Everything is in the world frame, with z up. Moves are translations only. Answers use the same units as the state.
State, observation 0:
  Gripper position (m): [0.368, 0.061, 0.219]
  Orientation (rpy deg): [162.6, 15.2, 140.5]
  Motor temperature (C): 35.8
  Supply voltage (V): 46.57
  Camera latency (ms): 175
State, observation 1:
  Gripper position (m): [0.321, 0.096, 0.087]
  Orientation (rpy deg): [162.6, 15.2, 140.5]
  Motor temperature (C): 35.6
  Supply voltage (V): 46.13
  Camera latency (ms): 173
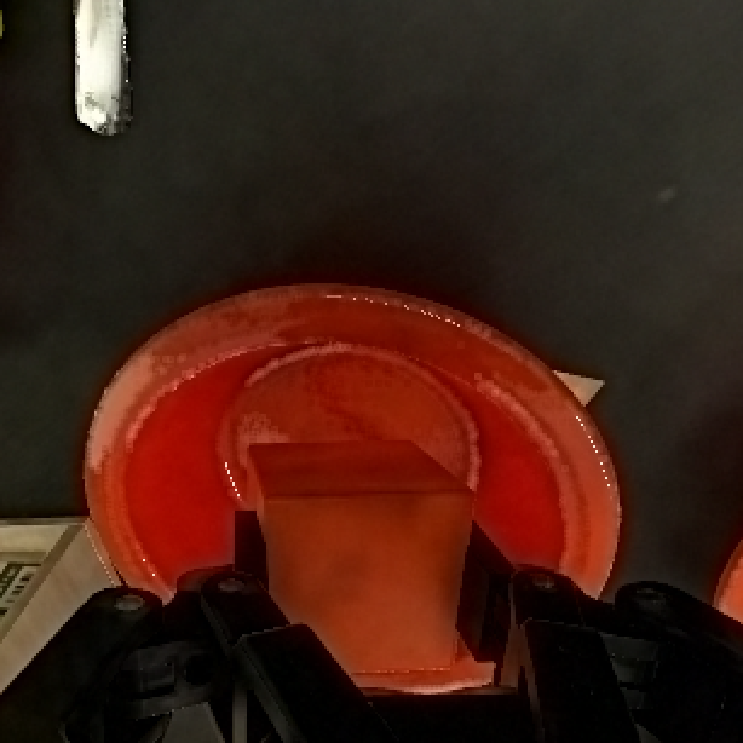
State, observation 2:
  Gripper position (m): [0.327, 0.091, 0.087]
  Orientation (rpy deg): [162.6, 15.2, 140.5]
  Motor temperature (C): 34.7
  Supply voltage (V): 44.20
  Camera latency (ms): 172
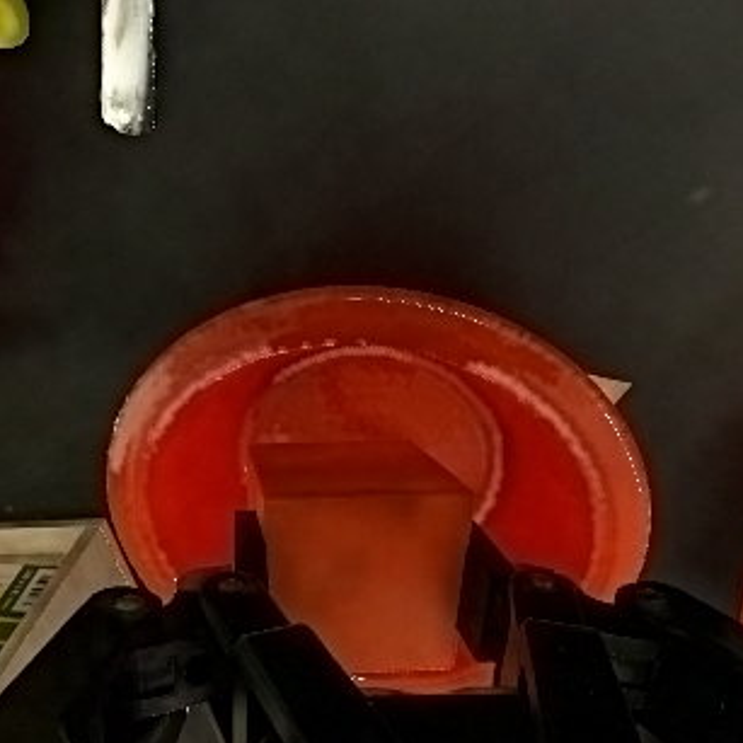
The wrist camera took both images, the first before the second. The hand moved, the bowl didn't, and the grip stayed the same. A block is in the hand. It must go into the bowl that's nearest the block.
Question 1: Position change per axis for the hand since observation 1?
[0.006, -0.005, 0.000]
